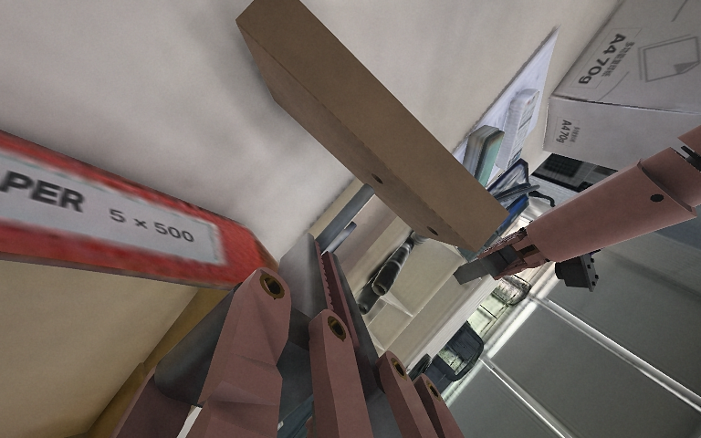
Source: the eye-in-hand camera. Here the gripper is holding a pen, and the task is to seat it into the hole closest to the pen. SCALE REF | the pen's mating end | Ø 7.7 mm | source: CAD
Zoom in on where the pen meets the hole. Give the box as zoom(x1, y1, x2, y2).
zoom(320, 140, 420, 240)
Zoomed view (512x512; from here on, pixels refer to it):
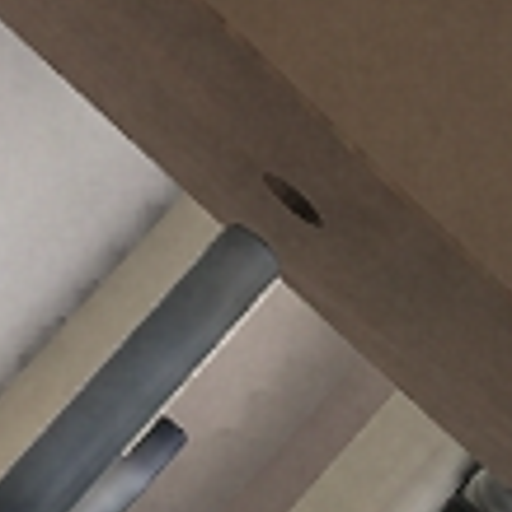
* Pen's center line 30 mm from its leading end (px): [69, 455]
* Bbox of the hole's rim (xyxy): [263, 172, 322, 227]

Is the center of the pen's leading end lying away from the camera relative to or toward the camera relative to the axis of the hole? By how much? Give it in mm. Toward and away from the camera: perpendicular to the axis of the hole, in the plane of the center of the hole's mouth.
Toward, 0.3 mm

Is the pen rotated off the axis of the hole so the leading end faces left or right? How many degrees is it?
0°

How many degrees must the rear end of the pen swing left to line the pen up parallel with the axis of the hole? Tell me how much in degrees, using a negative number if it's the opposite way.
0
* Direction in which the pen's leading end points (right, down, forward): [0.66, -0.75, 0.11]
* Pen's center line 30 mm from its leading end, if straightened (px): [68, 454]
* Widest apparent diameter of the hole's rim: 79 px
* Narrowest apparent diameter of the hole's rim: 19 px
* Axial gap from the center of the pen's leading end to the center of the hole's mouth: 6.2 mm
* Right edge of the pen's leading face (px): [284, 269]
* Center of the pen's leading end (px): [257, 244]

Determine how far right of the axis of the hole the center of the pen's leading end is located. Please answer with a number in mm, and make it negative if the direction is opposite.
0.4
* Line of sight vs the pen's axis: 74°
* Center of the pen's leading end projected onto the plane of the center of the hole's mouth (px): [296, 202]
